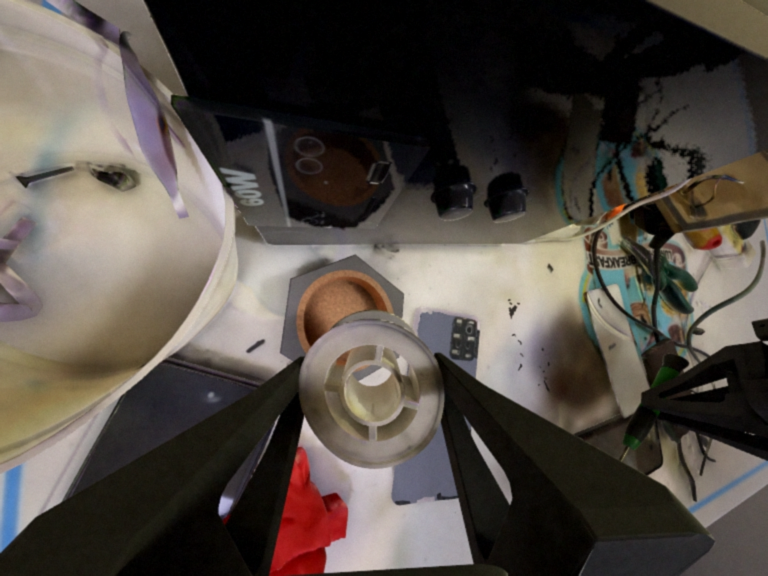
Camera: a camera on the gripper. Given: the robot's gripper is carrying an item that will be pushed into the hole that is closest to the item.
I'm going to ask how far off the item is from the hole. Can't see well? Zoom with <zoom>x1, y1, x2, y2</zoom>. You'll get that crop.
<zoom>160, 210, 450, 500</zoom>
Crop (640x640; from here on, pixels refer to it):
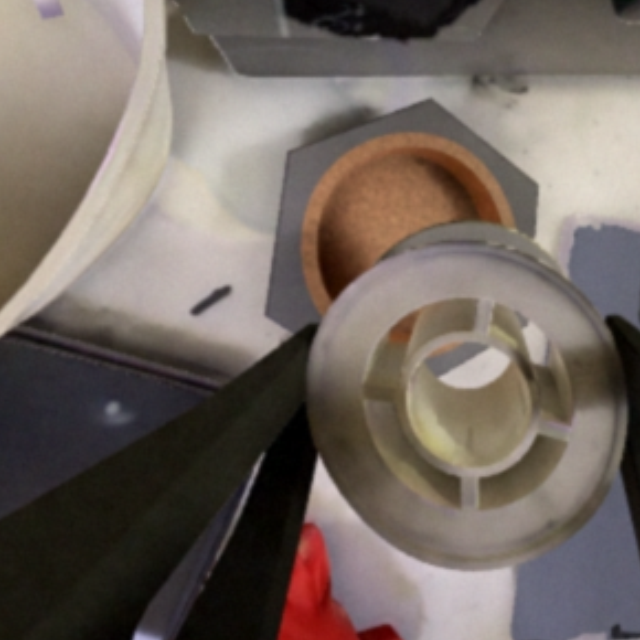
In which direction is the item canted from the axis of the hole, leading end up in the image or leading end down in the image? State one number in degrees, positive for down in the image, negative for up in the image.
-5
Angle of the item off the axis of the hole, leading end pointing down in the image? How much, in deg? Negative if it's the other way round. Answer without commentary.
-5
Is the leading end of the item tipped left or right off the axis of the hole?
Right
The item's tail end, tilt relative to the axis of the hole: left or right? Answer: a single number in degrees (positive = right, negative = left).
-19
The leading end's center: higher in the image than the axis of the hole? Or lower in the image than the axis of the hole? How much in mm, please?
Lower, 22.4 mm
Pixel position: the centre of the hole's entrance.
(415, 243)
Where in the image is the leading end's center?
(468, 345)
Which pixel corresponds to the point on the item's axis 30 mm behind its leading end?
(466, 397)
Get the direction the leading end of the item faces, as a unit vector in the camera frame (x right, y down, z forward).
[-0.03, 0.01, 1.00]
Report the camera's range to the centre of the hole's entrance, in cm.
16.8 cm
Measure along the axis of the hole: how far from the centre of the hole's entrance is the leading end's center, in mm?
Unclear when looking along the axis: roughly 33 to 51 mm. A side view would help.
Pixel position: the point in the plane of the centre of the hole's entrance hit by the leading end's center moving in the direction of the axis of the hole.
(427, 318)
